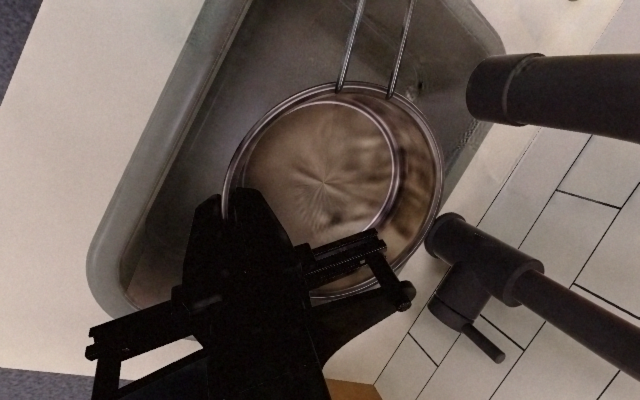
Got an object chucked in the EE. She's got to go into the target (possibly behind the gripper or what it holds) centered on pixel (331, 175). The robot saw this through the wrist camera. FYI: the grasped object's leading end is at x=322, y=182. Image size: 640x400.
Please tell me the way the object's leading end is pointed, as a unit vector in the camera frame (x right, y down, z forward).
[-0.31, -0.39, 0.87]
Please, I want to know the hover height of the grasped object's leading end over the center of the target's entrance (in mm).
17 mm
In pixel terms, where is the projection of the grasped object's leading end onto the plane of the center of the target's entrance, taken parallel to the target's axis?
x=310, y=172
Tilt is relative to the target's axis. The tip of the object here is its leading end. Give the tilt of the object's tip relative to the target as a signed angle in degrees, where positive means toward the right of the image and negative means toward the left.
+4°
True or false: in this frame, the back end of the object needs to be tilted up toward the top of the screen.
True
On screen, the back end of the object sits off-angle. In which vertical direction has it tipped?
Down
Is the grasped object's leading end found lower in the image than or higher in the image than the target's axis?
Higher
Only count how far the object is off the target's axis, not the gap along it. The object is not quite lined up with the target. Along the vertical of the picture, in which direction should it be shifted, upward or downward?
Downward
